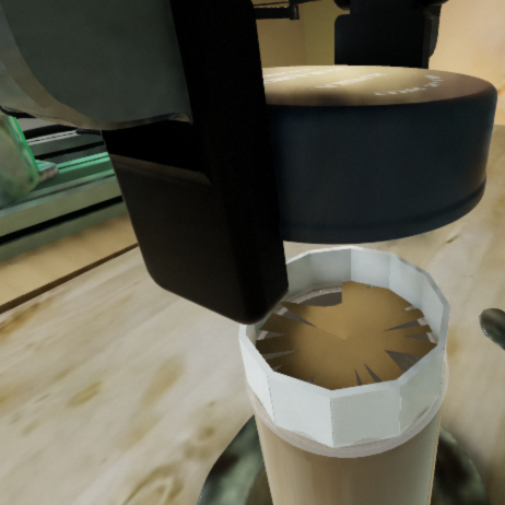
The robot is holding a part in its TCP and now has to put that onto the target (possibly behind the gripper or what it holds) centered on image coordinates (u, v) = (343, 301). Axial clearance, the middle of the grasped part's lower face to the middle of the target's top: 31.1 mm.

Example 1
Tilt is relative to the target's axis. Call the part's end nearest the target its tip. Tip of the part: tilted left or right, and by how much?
Left by 2.4°

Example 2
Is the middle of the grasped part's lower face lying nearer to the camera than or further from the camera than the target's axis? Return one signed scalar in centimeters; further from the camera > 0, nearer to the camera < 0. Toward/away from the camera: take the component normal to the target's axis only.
0.0

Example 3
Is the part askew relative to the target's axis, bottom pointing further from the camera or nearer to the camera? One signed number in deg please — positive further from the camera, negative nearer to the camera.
0.8
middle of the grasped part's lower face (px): x=335, y=169
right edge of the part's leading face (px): x=474, y=168
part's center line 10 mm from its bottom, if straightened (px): x=332, y=115
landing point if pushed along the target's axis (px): x=341, y=300
